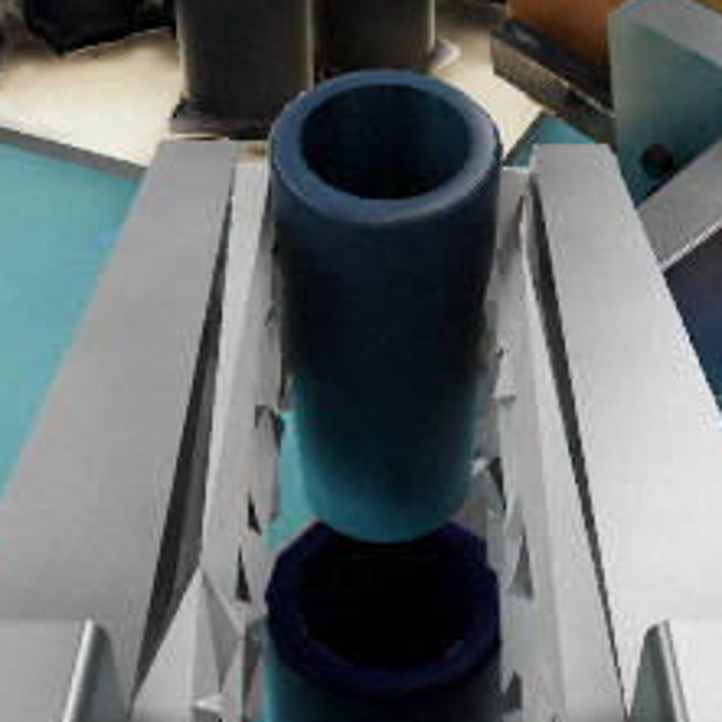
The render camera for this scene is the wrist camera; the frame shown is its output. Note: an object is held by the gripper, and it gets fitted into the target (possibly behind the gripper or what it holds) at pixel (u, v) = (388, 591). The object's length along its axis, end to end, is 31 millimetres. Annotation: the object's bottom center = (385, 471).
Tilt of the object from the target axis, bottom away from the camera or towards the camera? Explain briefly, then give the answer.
If it were straight, the object would be seen about 45° from end-on
It's seen about 34° from end-on
Its top leans 45 - 34 = 11° towards the camera, so its bottom points away from the camera
Answer: Away
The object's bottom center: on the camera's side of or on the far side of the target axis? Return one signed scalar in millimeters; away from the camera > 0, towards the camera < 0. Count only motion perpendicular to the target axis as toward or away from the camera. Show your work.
Bottom at (385, 471), target at (388, 591)
Gap along the axis ≈ 8.5 mm
Pushed straight in, it lands at (384, 549)
Its miss has a component of 41.6 px away from the camera
Scale that way ≈ 10.19 px/mm
Offset = 41.6 / 10.19 = 4.1 mm
Answer: 4.1
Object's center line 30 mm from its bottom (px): (385, 153)
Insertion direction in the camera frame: [-0.04, 0.74, 0.67]
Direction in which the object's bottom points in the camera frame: [-0.03, 0.61, 0.79]
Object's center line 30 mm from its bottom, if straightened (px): (391, 95)
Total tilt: 11 degrees
